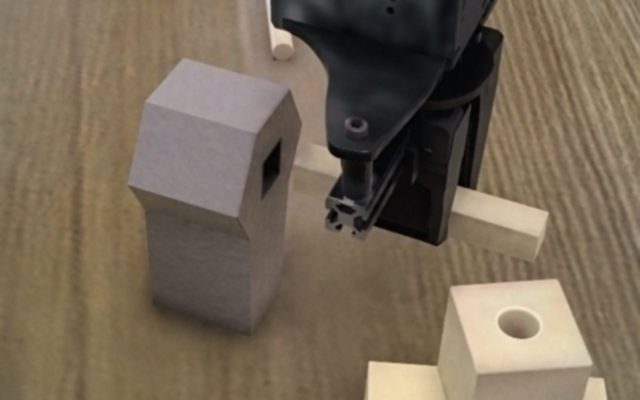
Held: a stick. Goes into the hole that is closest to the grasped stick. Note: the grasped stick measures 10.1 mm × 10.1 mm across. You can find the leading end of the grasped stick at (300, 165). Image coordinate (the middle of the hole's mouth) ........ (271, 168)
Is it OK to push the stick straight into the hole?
Not yet. Turn the stick 4° clockwise, as seen from its tail end. Shift the stick 2.9 mm toward the bottom of the picture and 0.9 mm to the far side. Then guide it straight in.
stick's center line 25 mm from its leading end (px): (384, 191)
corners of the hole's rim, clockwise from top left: (280, 140), (278, 173), (262, 196), (263, 163)
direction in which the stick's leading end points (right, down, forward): [-0.92, -0.28, 0.27]
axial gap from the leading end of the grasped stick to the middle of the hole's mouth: 8.0 mm
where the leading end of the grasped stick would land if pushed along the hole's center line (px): (273, 158)
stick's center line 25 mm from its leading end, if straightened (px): (385, 190)
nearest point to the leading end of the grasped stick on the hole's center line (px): (298, 176)
